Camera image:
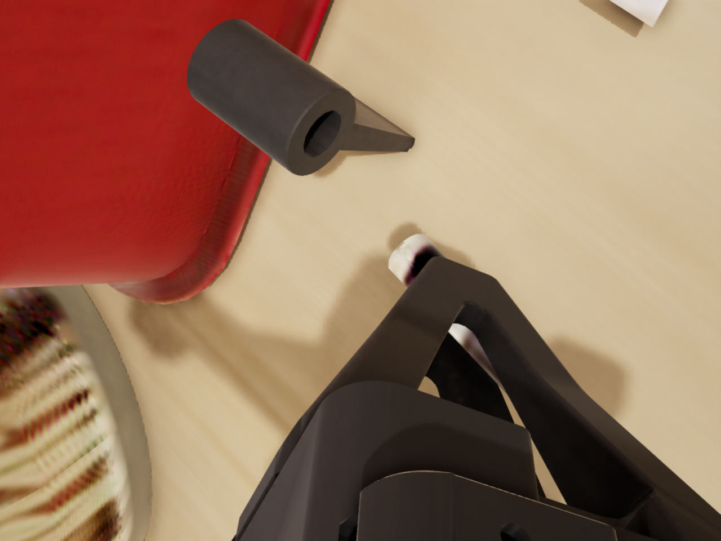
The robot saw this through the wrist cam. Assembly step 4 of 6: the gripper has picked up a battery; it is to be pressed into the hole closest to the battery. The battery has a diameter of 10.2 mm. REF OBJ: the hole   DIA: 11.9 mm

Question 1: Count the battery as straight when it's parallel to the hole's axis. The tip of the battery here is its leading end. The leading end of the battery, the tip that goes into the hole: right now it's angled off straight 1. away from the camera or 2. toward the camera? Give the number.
1

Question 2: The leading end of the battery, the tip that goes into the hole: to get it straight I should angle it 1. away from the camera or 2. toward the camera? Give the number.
2

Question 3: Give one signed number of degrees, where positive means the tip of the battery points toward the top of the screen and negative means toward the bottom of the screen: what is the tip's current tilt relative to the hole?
8

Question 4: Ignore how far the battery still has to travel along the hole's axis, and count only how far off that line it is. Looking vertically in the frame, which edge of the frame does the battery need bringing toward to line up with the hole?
The top edge

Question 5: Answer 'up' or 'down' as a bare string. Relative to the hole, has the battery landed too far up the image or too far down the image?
down
